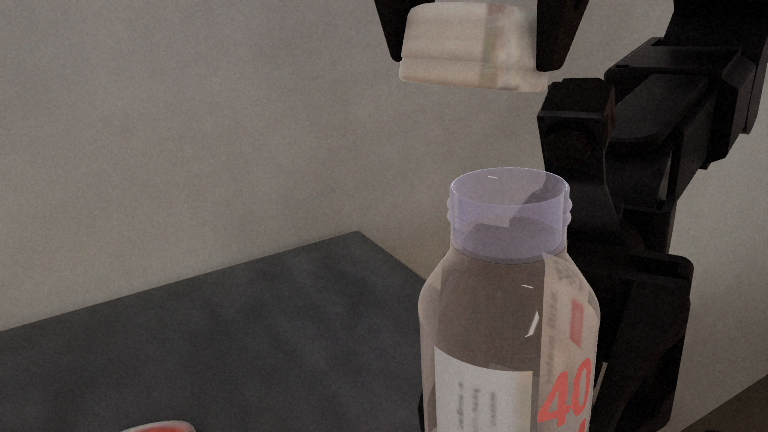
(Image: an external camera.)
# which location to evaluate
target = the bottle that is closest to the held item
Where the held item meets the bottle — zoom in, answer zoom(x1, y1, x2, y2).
zoom(320, 0, 660, 340)
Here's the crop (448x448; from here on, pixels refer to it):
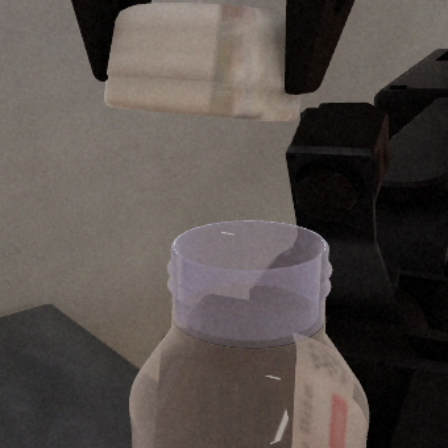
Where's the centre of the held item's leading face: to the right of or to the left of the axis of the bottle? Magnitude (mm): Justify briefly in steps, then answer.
Lower end at (198, 114), bottle at (247, 243)
Gap along the axis ≈ 28.6 mm
Pushed straight on, it lands at (199, 238)
Its miss has a component of 48.2 px to the left
Scale that way ≈ 4.42 px/mm
Offset = 48.2 / 4.42 = 10.9 mm
=> Left, 10.9 mm
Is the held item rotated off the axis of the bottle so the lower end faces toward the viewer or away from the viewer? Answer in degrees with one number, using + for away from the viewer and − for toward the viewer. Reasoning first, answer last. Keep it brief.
If it were straight, the held item would be seen about 81° from end-on
It's seen about 89° from end-on
Its rear end leans 89 - 81 = 8° away from the viewer, so its lower end points toward the viewer
=> -8
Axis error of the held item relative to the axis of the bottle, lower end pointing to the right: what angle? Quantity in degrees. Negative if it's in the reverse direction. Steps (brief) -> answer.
Lower end at (198, 114)
20 mm back along its center line: (209, 17)
If it were straight, that would be at (197, 16)
The difference has a component of 12.1 px to the right
At about 4.85 px/mm, that's 12.1 / 4.85 = 2.5 mm
Its rear end leans asin(2.5 / 20) = 7° that way, so its lower end points to the left
=> -7
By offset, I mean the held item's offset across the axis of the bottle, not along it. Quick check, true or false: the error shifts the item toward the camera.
False
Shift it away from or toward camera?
Toward
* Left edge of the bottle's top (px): (170, 243)
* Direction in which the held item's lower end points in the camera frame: [-0.08, 0.96, 0.26]
